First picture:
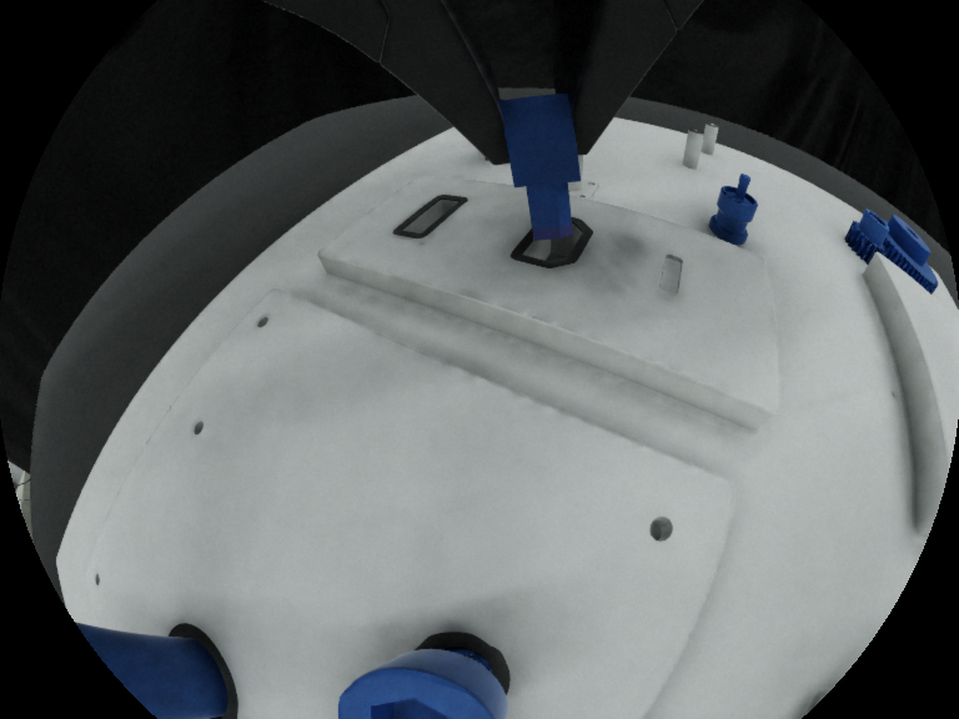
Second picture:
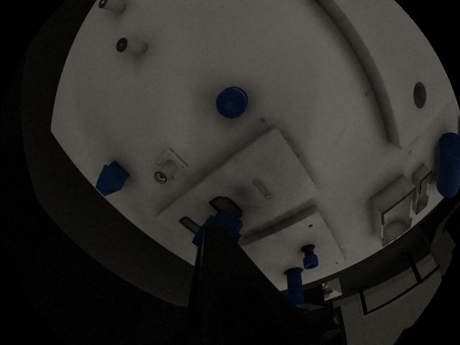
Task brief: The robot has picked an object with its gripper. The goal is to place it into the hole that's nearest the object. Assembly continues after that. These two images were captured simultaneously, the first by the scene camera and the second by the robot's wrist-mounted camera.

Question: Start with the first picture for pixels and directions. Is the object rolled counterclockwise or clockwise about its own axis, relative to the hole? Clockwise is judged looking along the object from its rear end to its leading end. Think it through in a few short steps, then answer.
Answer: Across its leading end, its midline runs from (533, 230) to (569, 226)
Matched to the hole, that would run from (534, 228) to (568, 228)
So it's rolled about 24° counterclockwise
Final answer: counterclockwise
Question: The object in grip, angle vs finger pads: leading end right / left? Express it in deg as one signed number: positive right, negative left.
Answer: 0
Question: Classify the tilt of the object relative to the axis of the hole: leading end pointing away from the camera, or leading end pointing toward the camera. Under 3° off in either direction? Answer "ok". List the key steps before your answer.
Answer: If it were straight, the object would be seen about 58° from end-on
It's seen about 76° from end-on
Its rear end leans 76 - 58 = 18° away from the camera, so its leading end points toward the camera
Final answer: toward
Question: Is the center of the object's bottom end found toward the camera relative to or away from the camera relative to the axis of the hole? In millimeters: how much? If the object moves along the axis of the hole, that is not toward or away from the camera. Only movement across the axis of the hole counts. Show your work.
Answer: The first picture: leading end at (551, 228), hole at (556, 238)
The second picture: leading end at (230, 218), hole at (227, 208)
Let g be the gap along the axis, d the offset away from the first picture's camera, and s the offset to the right in the first picture
s ≈ -1.3 mm
In the first picture it looks 2.2 mm out along the axis: 0.84 g + 0.55 d + 0.01 s = 2.2
In the second picture it looks 3.4 mm across the axis (right is positive): -0.94 d + 0.34 s = 3.4
Solving: g = 5.3 mm, d = -4.1 mm
Final answer: toward, 4.1 mm
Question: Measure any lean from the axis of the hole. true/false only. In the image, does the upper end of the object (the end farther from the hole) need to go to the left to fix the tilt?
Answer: false
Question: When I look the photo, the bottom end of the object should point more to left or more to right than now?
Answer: left
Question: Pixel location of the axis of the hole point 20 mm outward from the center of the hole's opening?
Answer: (557, 159)
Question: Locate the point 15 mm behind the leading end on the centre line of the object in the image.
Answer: (541, 160)
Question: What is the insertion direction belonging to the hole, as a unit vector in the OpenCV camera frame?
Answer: [0.12, 0.59, 0.80]
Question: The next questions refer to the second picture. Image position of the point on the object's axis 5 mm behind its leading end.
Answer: (227, 223)
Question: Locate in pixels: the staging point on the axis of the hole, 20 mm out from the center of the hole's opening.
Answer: (222, 232)
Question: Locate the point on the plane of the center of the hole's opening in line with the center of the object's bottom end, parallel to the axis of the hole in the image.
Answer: (231, 212)
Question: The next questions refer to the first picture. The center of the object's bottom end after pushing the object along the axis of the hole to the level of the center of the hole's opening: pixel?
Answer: (550, 248)
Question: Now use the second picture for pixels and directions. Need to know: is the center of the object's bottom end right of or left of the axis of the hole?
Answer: right
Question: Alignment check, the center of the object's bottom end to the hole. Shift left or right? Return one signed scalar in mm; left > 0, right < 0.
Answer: 3.4
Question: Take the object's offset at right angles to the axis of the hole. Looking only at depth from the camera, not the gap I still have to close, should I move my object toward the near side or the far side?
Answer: Toward the near side.
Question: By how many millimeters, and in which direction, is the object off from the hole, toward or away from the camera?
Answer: 2.6 mm away from the camera
